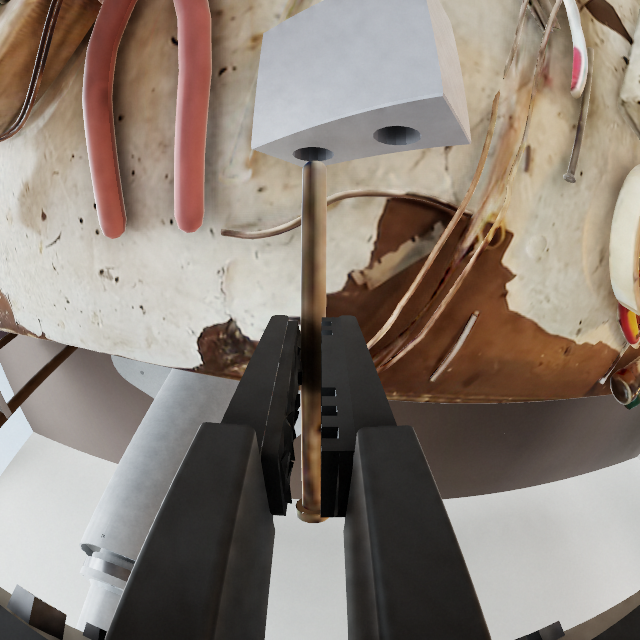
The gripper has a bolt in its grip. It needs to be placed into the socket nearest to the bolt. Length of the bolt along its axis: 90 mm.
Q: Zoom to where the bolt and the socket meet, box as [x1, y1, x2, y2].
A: [210, 50, 440, 280]
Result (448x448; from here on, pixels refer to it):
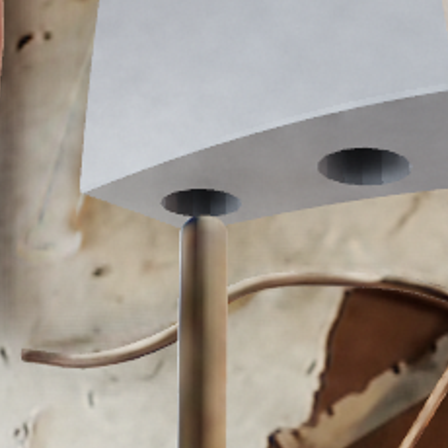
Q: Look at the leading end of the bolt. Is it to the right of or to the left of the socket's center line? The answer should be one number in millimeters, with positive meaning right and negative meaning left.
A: 0
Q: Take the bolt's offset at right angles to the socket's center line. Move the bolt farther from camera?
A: Yes
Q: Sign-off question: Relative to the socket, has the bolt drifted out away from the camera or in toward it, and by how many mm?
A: In toward the camera, 7 mm
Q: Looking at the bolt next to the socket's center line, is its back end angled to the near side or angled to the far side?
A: Near side
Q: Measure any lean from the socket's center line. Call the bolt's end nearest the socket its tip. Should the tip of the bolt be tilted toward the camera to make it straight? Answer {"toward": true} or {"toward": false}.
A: {"toward": true}
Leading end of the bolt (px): x=204, y=221
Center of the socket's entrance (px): x=201, y=203
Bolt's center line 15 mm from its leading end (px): x=202, y=338
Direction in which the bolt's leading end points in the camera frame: [0.01, -1.00, -0.06]
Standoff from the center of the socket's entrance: 5 mm
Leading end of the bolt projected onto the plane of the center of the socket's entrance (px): x=205, y=182
